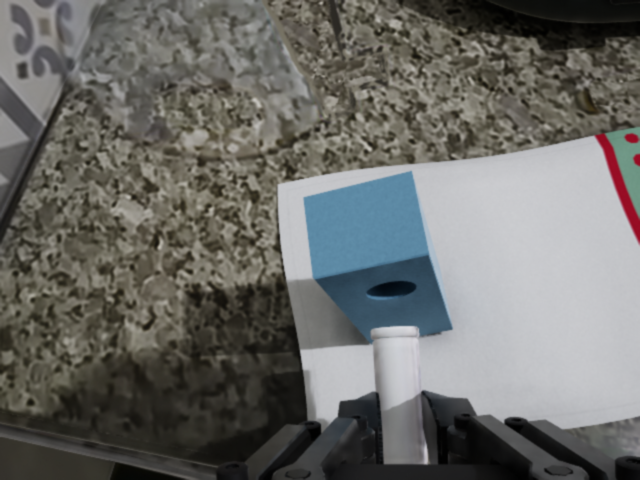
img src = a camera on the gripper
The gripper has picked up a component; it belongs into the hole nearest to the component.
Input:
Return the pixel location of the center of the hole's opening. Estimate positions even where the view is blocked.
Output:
[391, 290]
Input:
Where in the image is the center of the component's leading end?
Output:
[394, 328]
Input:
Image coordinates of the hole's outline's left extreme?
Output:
[365, 294]
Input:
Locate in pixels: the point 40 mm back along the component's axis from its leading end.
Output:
[402, 438]
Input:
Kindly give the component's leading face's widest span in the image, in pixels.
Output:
48 px
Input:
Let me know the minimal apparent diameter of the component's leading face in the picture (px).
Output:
4 px
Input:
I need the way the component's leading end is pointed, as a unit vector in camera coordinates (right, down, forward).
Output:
[-0.04, -0.97, 0.23]
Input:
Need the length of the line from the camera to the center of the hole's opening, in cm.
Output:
23.2 cm
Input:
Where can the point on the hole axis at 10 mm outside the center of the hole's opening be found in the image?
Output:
[395, 315]
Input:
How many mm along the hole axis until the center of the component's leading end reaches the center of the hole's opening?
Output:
13.0 mm
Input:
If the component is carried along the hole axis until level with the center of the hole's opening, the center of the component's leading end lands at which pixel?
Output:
[388, 296]
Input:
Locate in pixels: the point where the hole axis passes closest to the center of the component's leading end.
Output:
[396, 323]
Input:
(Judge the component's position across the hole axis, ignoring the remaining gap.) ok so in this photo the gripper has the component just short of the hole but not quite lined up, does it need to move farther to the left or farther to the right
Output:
farther to the right
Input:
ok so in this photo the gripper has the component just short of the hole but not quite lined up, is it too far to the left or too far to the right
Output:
too far to the left
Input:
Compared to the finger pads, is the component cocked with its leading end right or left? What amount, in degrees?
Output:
Left, 1.2°
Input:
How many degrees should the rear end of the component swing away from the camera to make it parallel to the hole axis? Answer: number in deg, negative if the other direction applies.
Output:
-11.2
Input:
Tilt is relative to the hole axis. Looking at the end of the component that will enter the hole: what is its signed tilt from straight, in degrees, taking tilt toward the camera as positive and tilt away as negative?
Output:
11.2°
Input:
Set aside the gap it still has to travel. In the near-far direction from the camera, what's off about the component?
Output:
It's too far from the camera.
